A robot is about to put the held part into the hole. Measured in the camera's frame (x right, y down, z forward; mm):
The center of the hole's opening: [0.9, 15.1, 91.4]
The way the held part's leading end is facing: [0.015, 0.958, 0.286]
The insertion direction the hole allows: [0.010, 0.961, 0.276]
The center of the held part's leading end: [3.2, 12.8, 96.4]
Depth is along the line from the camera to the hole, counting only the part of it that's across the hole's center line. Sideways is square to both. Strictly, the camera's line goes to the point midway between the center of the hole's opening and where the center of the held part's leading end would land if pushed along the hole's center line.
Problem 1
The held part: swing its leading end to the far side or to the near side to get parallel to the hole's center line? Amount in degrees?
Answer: 1° to the near side

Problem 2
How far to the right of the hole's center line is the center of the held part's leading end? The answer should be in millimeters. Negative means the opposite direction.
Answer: 2.2

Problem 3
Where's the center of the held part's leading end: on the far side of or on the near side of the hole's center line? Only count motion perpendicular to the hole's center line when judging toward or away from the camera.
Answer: far side

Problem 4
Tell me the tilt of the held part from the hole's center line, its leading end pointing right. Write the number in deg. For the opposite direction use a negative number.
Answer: 0
